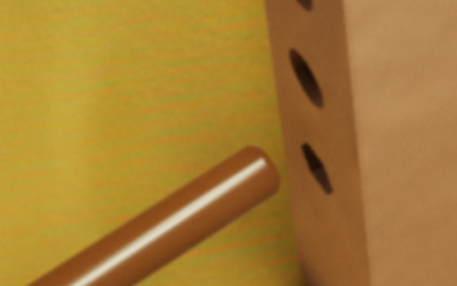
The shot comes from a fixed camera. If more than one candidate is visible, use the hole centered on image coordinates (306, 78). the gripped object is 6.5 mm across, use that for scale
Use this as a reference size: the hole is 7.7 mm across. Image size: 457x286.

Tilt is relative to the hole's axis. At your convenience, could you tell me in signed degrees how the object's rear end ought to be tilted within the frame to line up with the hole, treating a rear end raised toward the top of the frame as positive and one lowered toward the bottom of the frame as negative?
+5°
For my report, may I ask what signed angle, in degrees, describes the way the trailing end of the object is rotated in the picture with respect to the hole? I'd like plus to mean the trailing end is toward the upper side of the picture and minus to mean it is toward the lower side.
-5°
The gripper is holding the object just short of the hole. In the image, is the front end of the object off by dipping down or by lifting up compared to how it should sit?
up
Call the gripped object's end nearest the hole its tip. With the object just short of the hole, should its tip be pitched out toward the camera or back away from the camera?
Out toward the camera
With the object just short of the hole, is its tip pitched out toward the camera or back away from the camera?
Back away from the camera
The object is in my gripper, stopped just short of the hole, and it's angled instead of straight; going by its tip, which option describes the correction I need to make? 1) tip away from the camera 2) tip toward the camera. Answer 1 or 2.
2
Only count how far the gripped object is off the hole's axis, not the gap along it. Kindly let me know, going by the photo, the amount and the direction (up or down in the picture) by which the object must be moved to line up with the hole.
Up, 6.6 mm
